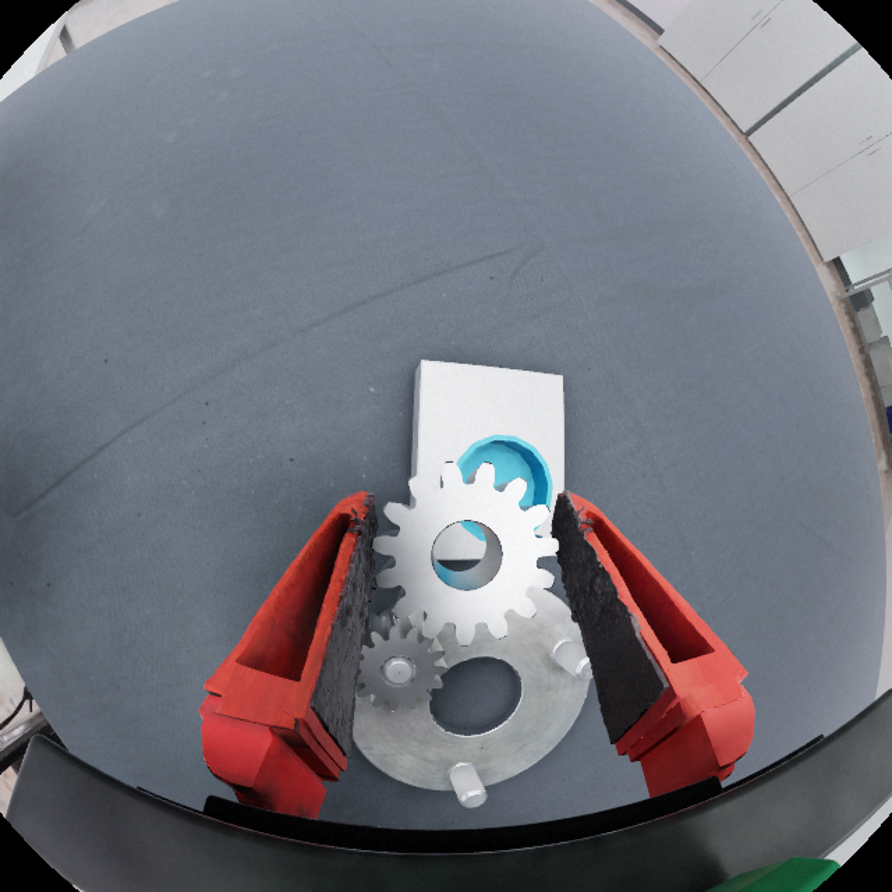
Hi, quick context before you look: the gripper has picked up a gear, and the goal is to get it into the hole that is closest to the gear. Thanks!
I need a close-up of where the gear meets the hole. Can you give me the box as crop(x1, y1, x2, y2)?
crop(200, 300, 670, 770)
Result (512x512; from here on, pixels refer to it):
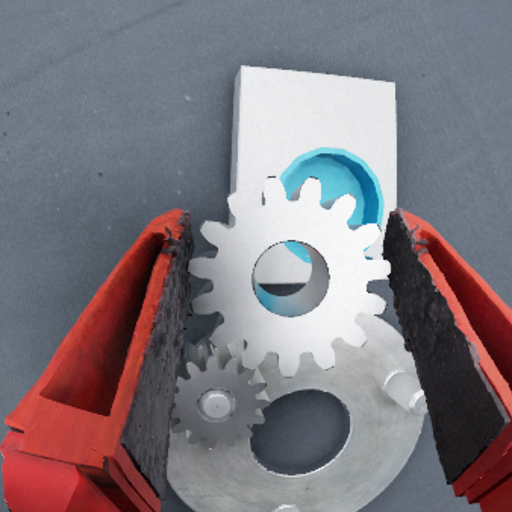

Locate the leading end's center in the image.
(282, 267)

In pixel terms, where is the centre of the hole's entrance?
(330, 207)

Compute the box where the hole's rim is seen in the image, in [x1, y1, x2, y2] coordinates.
[278, 153, 379, 260]

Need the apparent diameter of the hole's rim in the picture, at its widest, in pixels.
107 px

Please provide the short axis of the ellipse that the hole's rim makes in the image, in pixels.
100 px

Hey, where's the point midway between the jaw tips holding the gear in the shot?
(285, 245)

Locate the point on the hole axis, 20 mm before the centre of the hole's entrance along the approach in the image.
(349, 207)

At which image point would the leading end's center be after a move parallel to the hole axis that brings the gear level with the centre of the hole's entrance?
(243, 244)

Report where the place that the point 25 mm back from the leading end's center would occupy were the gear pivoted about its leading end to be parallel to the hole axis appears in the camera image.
(312, 285)

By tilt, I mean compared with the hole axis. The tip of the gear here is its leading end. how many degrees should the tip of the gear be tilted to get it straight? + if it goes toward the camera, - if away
+11°

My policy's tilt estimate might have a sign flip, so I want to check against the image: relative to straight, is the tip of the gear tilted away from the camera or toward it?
The tip is tilted away from the camera.

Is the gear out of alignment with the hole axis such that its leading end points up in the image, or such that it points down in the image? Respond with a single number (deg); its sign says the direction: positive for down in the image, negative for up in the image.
1

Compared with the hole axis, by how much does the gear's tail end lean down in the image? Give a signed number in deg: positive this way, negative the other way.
-1

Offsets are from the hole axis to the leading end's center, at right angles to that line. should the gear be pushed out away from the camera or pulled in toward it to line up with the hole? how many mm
pushed out away from the camera, 32.8 mm

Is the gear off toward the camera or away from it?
toward
